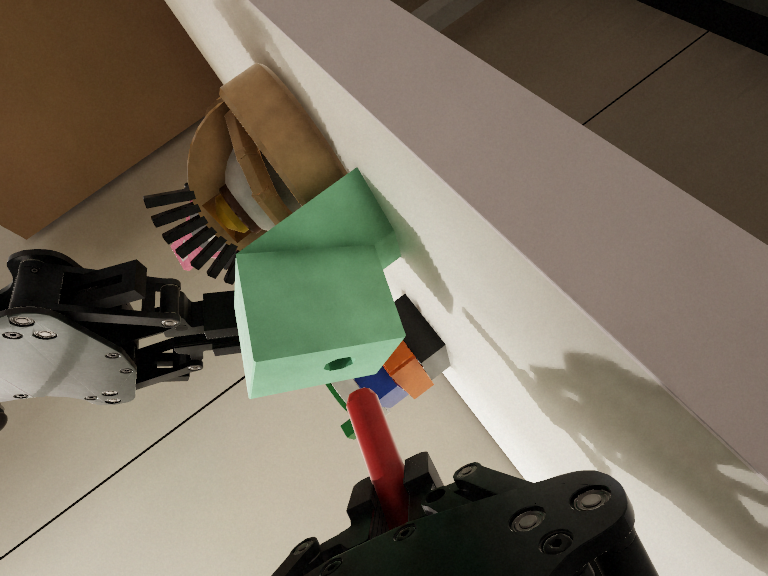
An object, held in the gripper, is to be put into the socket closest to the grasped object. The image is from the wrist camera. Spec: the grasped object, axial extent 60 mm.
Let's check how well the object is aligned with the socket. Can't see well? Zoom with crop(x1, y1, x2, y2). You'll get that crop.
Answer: crop(230, 290, 460, 520)
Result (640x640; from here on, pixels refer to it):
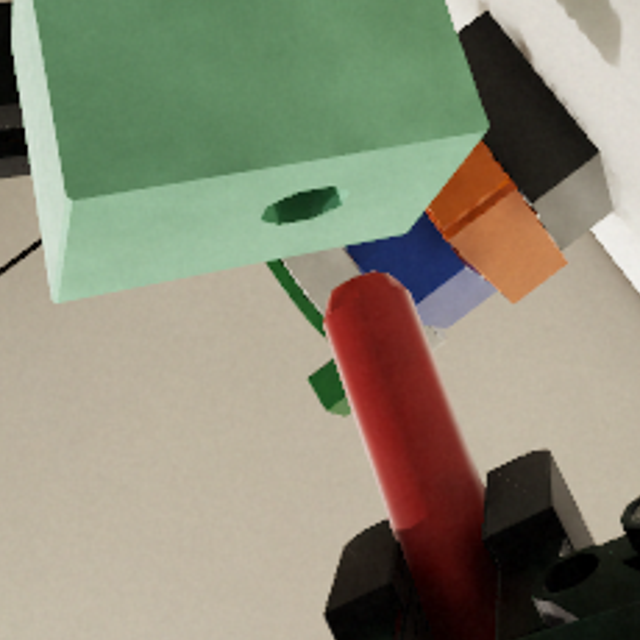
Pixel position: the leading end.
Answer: (357, 284)
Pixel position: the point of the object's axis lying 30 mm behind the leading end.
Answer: (451, 543)
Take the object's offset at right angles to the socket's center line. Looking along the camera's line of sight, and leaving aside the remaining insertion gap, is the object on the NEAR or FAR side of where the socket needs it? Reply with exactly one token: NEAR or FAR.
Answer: NEAR
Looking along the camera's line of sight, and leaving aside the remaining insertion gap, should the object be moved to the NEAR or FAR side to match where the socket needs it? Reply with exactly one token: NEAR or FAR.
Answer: FAR
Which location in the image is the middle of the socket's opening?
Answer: (305, 206)
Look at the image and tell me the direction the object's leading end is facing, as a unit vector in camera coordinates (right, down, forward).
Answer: [-0.36, -0.80, 0.48]
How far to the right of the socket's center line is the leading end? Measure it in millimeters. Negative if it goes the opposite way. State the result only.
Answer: 4
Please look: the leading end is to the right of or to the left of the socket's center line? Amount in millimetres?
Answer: Right, 4 mm
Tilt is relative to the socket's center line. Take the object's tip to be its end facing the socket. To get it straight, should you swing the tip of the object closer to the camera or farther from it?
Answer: closer
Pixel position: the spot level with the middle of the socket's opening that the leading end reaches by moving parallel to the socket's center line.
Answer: (331, 191)
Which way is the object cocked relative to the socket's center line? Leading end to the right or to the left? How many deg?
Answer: Left, 4.2 degrees
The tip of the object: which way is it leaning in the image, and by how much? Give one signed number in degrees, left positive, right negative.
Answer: 4.2°
